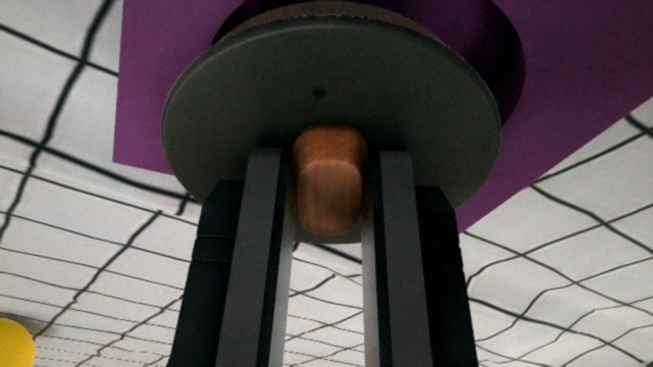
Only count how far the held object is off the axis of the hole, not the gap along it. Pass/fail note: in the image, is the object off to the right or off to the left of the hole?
Off to the left
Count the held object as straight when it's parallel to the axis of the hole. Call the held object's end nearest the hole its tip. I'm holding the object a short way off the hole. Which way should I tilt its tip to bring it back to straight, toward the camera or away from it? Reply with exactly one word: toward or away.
toward
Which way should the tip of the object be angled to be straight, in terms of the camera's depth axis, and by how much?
Toward the camera, 4°
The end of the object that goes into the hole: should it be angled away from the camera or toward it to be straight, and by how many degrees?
Toward the camera, 4°
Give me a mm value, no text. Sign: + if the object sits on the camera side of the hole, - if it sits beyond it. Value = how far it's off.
-0.9
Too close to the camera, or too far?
Too far.
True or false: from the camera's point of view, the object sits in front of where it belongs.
False
